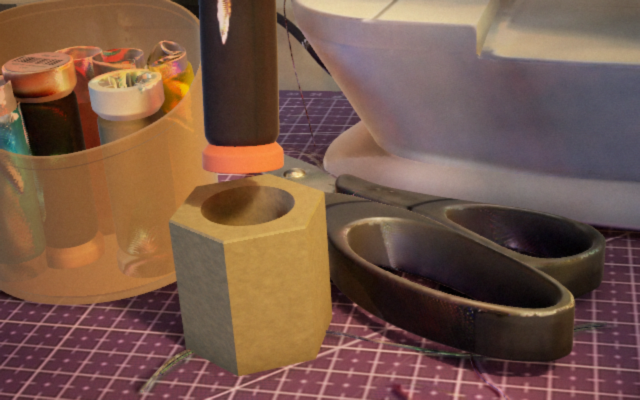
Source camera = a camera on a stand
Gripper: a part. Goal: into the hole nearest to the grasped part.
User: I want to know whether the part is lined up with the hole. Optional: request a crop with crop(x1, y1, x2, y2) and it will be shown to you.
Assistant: crop(40, 0, 420, 380)
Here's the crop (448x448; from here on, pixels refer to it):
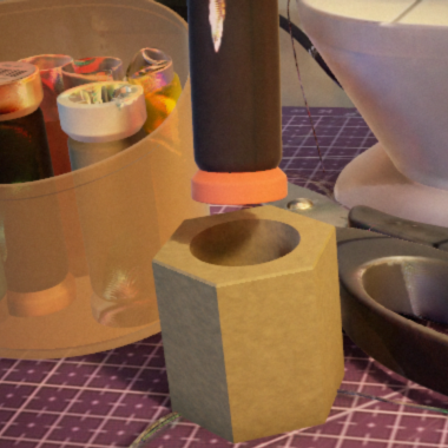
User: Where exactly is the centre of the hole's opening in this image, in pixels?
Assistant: [244, 241]
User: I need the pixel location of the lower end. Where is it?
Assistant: [239, 197]
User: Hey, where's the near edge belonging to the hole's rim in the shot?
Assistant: [247, 265]
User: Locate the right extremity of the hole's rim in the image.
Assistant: [300, 236]
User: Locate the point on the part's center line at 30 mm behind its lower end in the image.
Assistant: [234, 42]
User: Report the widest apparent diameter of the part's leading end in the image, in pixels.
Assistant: 96 px
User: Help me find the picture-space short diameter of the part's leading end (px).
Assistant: 15 px
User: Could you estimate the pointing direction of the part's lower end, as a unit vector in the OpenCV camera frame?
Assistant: [0.02, 0.98, 0.19]
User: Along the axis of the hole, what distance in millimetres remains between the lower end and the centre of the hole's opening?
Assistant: 9.5 mm
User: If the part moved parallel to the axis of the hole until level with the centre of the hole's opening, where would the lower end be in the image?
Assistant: [244, 240]
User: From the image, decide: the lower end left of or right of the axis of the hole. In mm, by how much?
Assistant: Left, 0.2 mm
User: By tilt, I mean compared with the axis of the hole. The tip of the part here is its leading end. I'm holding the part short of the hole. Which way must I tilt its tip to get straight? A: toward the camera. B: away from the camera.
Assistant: B
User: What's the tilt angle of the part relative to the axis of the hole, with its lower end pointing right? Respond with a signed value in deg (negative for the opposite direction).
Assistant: -4
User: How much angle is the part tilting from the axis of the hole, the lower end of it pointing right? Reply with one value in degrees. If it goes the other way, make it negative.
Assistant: -4
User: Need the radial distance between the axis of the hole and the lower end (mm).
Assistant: 0.4 mm
